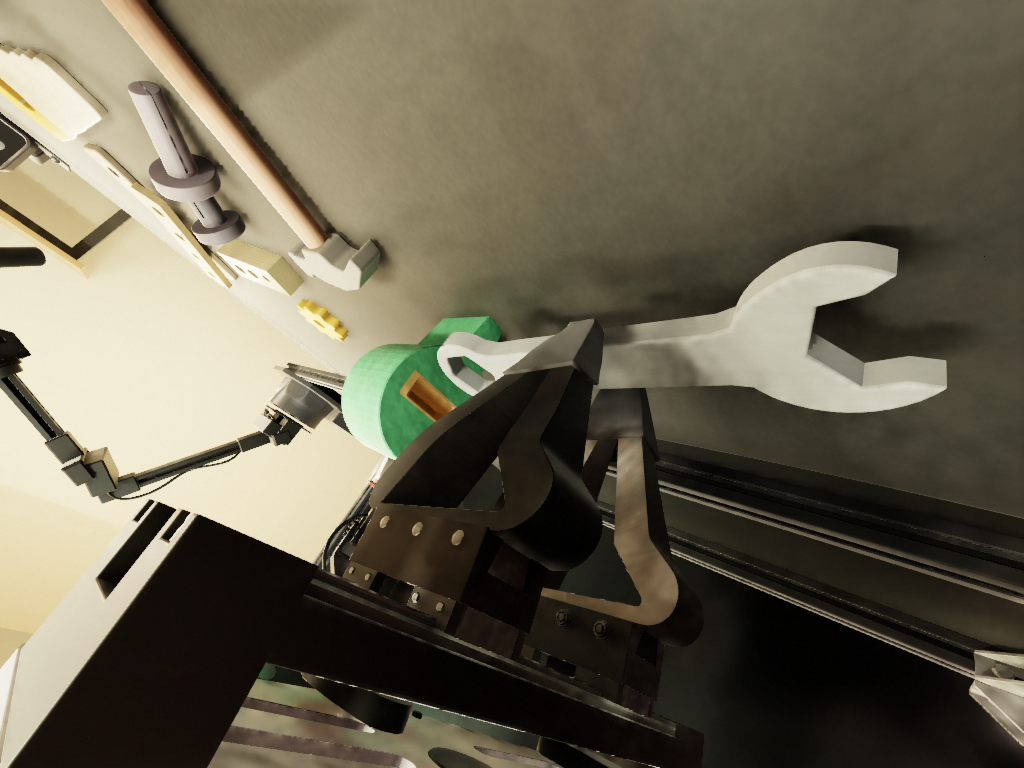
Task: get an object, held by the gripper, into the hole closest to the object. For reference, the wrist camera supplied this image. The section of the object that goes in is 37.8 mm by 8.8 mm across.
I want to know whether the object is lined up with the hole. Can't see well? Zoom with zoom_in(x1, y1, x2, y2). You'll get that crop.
zoom_in(310, 140, 710, 540)
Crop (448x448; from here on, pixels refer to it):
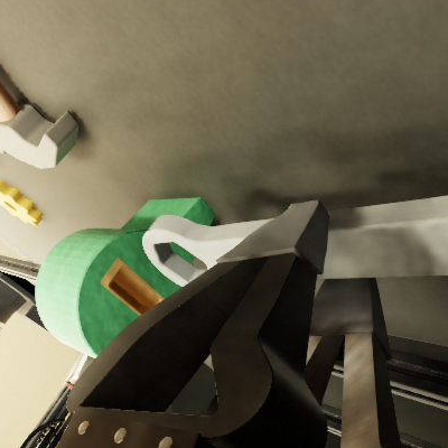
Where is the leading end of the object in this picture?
[160, 259]
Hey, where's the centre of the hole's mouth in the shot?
[144, 300]
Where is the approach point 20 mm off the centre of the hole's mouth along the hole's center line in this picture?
[168, 306]
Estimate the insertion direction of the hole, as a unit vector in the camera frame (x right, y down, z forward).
[-0.67, -0.09, 0.74]
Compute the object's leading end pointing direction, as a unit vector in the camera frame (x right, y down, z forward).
[-0.69, 0.02, 0.73]
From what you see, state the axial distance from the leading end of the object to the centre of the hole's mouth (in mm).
22
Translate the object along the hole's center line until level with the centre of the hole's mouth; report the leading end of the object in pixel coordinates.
[132, 256]
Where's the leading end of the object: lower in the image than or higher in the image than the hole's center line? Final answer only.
Higher
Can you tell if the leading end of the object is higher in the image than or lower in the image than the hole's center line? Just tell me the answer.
Higher
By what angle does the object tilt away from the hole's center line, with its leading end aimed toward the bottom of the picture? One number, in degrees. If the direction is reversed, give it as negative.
6.6
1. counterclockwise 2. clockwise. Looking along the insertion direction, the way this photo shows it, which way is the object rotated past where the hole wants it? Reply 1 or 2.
2
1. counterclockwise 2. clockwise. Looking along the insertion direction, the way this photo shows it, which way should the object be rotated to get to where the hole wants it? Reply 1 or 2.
1
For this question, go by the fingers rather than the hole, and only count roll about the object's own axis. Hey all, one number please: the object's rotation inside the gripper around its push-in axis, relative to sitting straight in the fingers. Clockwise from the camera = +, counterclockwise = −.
4.7°
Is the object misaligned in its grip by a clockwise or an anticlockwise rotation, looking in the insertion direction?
Clockwise
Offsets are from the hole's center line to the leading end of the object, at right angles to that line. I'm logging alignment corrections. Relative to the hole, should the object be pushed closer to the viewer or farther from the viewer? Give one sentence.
It should be pushed farther from the viewer.
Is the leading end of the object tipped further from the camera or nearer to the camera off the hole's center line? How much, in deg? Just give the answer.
0.2° nearer
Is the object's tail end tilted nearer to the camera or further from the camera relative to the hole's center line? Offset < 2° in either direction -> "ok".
ok
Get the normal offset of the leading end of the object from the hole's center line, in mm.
22
